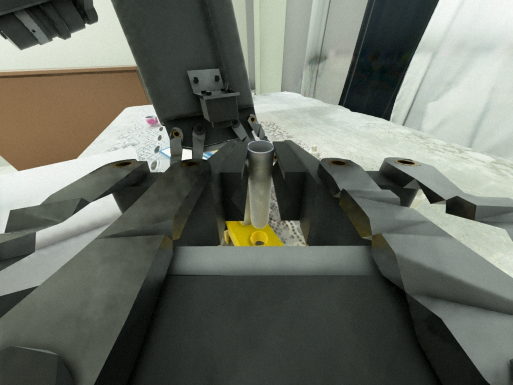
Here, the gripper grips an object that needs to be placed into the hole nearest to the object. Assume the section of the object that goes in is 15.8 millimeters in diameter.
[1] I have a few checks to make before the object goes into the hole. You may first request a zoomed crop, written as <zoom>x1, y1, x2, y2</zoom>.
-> <zoom>200, 160, 300, 260</zoom>
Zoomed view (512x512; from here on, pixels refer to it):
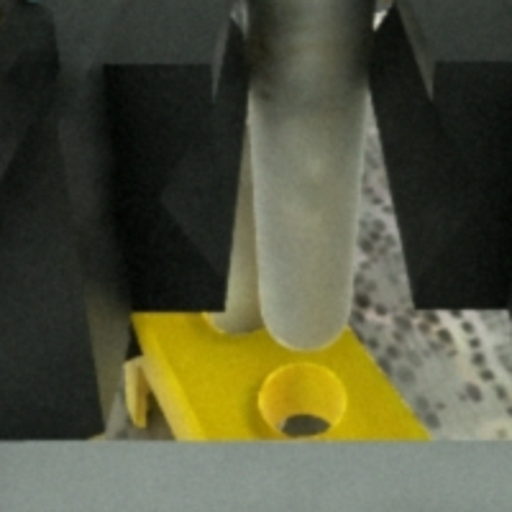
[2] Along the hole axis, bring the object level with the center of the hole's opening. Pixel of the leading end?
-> [306, 389]
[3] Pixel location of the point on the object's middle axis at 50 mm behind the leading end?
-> [308, 104]
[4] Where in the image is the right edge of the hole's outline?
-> [344, 398]
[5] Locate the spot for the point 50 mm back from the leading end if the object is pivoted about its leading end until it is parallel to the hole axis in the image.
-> [302, 98]
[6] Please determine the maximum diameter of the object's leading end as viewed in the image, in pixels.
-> 74 px
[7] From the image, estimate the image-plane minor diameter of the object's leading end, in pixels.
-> 60 px
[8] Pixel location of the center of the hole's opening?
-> [302, 398]
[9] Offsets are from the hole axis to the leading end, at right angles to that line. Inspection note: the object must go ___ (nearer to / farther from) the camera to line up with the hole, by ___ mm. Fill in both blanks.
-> Nearer to, 2.0 mm
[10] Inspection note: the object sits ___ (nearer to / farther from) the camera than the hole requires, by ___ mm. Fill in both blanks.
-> Farther from, 2.0 mm
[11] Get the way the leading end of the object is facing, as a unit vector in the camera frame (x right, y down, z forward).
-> [0.00, 0.74, 0.67]
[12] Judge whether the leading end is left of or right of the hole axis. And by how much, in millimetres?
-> right, 0.7 mm
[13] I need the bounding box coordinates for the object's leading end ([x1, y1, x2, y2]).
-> [268, 296, 342, 356]
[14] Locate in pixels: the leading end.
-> [305, 325]
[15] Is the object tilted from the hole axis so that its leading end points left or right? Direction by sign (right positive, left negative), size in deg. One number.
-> -1.0
